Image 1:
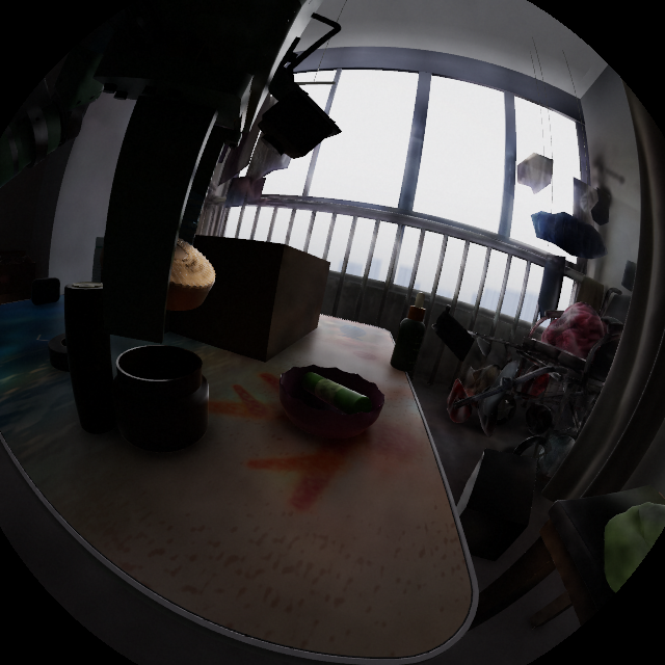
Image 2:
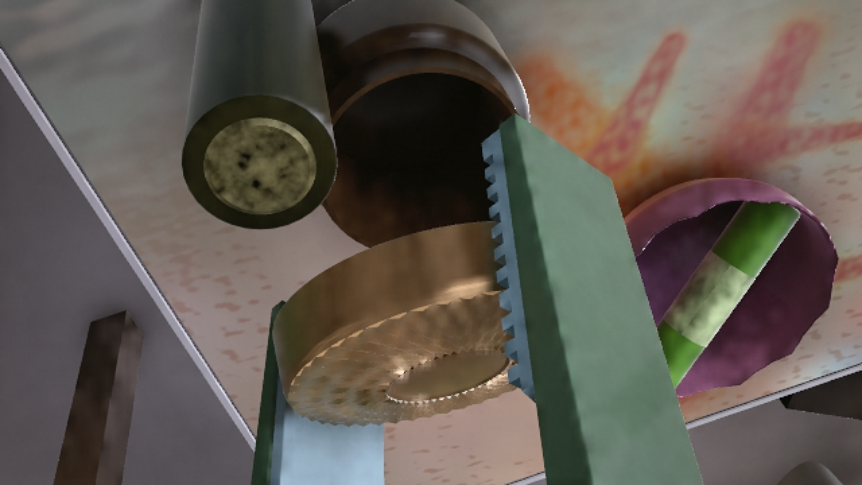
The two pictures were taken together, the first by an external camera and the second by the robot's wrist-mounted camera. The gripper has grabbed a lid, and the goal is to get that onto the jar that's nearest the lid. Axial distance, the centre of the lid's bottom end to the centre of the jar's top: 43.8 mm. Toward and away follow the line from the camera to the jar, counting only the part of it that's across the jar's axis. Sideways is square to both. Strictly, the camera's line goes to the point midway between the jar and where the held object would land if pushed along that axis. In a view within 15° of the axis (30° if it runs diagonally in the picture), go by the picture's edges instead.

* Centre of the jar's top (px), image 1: (159, 360)
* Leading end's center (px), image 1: (154, 272)
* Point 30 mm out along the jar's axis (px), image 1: (160, 301)
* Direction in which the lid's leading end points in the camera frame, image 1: [-0.62, 0.74, 0.26]
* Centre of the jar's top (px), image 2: (423, 168)
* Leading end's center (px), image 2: (428, 303)
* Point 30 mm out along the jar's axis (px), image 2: (449, 247)
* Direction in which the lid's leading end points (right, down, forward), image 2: [-0.25, -0.86, 0.45]
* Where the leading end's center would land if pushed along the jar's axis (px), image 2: (395, 177)
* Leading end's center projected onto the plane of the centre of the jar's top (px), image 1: (150, 364)
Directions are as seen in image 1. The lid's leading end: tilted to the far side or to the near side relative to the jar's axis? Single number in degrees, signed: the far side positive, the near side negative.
21
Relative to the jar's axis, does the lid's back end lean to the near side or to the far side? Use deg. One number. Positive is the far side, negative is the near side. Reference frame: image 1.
-21
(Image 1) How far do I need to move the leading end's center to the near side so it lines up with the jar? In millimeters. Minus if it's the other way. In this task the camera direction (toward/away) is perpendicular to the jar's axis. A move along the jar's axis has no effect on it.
-4.6
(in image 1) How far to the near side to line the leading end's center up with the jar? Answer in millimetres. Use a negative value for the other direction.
-4.6
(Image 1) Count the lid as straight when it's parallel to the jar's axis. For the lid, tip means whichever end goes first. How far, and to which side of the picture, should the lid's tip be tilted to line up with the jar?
18° to the right
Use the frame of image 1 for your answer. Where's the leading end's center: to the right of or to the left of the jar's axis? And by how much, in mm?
Left, 4.6 mm
